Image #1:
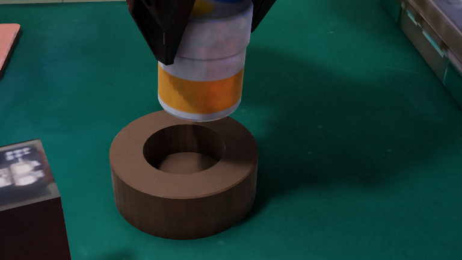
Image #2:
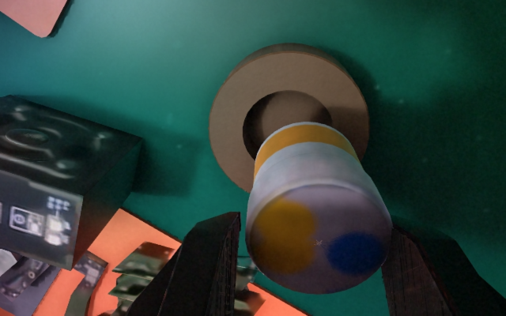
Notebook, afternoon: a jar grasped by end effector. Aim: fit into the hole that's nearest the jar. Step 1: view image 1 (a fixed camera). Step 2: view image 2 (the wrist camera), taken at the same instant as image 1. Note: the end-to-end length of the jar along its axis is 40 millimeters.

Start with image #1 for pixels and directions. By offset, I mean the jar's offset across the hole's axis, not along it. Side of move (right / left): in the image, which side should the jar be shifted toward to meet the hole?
Left
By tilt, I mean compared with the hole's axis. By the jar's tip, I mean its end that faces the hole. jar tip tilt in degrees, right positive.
-2.1
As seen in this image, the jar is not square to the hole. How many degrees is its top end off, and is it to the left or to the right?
2.1 degrees, to the right
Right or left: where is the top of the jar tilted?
right
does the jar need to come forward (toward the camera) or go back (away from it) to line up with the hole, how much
forward, 1.4 mm
